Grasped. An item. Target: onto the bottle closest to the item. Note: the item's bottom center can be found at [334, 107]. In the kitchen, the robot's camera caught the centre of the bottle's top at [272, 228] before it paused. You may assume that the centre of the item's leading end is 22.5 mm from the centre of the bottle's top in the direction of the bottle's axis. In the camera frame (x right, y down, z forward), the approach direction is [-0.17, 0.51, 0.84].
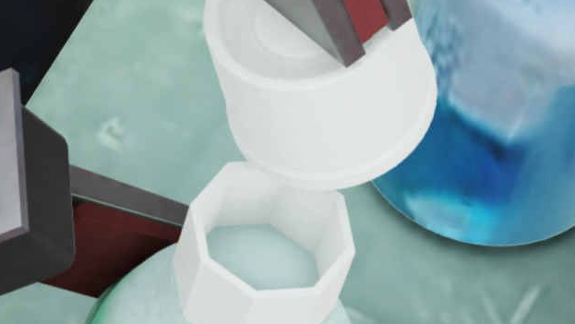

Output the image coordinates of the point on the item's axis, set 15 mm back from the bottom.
[316, 49]

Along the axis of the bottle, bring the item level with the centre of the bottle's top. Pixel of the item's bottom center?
[306, 185]

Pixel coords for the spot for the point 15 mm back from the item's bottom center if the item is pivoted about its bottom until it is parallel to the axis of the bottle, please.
[354, 51]

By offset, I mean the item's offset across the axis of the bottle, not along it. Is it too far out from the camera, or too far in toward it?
Too far out from the camera, 9 mm.

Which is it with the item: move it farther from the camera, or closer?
Move it closer to the camera, 9 mm.

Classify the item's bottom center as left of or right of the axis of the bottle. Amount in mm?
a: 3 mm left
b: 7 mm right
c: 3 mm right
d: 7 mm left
c

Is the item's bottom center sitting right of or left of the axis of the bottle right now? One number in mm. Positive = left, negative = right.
-3

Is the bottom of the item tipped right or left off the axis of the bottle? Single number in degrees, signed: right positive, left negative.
+21

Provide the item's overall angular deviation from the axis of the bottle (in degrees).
21°
